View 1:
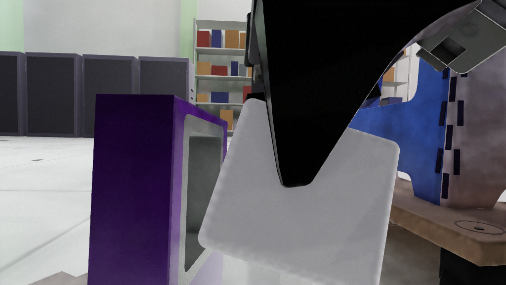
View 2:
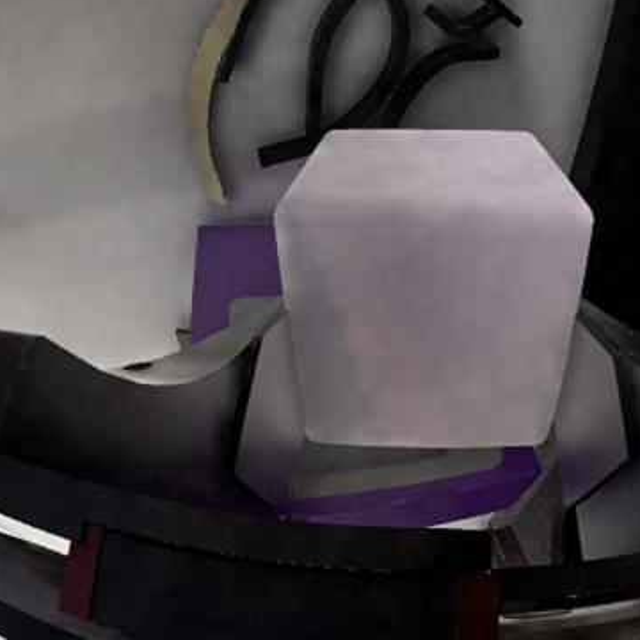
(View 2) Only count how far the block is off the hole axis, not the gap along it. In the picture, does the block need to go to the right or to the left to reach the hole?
It needs to go to the left.
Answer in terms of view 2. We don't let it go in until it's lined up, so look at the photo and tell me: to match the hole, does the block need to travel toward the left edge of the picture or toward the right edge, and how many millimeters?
Toward the left edge, 23.8 mm
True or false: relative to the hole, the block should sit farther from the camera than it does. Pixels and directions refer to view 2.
True
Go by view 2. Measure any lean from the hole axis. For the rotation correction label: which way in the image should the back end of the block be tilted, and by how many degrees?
Right, 10°
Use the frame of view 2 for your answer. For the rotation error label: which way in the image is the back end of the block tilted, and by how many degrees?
Left, 10°
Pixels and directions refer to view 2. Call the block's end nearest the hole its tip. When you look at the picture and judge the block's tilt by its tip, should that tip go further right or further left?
The tip should go further left.
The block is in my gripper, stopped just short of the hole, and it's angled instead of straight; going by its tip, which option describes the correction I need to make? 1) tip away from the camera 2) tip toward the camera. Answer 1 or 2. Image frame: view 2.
1
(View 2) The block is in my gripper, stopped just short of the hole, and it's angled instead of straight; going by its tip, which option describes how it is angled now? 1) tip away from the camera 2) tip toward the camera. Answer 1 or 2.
2
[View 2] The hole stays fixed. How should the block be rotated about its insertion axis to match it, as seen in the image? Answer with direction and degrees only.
counterclockwise 17 degrees
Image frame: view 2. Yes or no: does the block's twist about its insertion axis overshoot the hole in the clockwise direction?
Yes
